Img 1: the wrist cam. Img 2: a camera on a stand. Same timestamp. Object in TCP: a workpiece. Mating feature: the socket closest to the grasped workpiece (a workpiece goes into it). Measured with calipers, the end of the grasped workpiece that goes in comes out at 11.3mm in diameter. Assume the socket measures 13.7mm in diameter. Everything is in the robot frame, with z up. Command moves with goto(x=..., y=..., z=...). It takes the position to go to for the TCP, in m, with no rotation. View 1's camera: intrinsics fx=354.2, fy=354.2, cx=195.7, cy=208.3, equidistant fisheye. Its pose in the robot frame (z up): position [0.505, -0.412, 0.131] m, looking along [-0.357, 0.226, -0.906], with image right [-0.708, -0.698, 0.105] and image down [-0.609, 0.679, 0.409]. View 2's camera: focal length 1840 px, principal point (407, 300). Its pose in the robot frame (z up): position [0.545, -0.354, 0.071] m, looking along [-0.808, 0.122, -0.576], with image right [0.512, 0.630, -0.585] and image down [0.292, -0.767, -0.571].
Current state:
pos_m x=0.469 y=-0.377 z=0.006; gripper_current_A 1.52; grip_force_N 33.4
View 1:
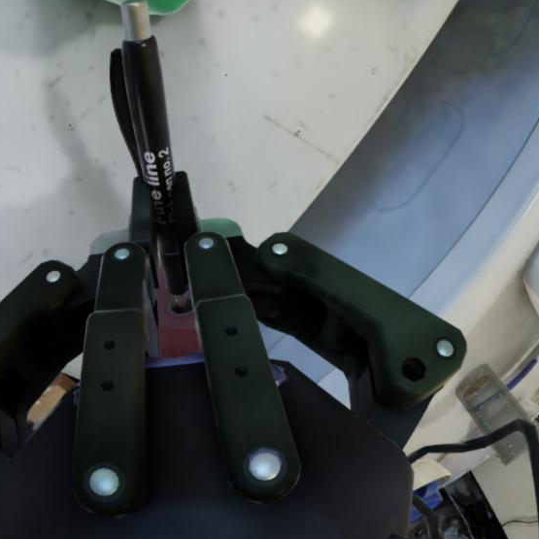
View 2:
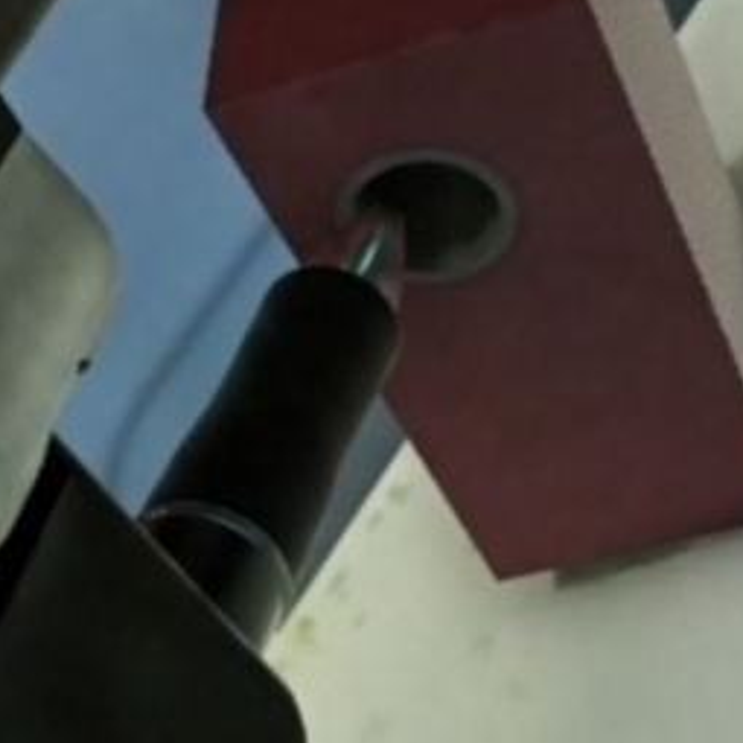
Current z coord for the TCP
0.006

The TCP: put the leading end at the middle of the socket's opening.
goto(x=0.465, y=-0.374, z=0.000)
